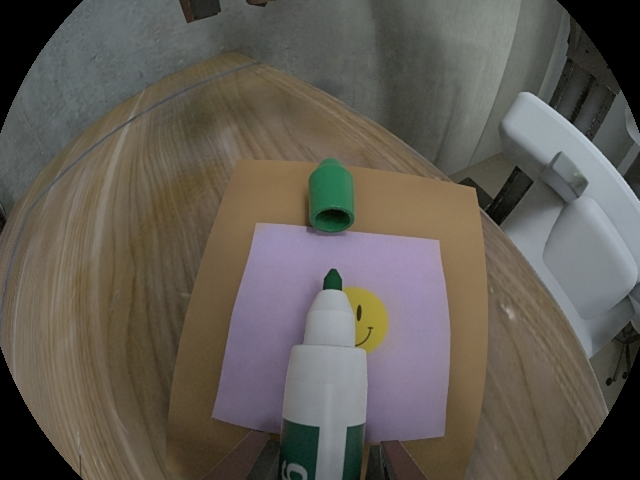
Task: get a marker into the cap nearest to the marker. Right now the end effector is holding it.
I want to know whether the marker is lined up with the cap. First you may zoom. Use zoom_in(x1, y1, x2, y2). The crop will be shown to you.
zoom_in(200, 100, 470, 370)
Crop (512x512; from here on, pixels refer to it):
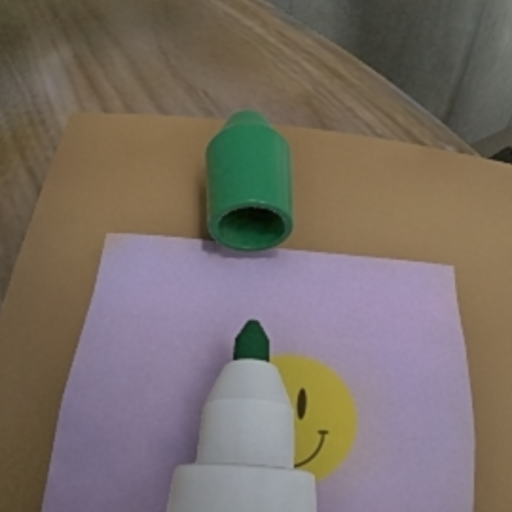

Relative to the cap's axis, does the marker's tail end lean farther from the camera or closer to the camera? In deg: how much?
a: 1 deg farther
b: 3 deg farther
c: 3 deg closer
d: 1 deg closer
c

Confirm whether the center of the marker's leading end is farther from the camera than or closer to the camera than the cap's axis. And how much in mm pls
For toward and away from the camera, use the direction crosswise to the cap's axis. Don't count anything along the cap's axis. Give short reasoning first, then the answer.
Leading end at [253, 321], cap at [251, 229]
Gap along the axis ≈ 22.5 mm
Pushed straight in, it lands at [249, 197]
Its miss has a component of 32.0 px closer to the camera
Scale that way ≈ 3.52 px/mm
Offset = 32.0 / 3.52 = 9.1 mm
Final answer: 9.1 mm closer

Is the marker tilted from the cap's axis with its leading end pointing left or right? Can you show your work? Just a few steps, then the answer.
Leading end at [253, 321]
20 mm back along its center line: [245, 465]
If it were straight, that would be at [256, 466]
The difference has a component of 11.0 px left
At about 8.14 px/mm, that's 11.0 / 8.14 = 1.4 mm
Its tail end leans asin(1.4 / 20) = 4° that way, so its leading end points right
Final answer: Right

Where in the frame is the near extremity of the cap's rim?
[250, 207]

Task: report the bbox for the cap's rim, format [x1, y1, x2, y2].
[217, 208, 284, 248]

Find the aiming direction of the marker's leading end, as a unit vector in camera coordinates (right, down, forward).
[0.07, -0.83, 0.56]

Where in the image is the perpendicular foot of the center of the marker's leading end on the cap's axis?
[254, 344]
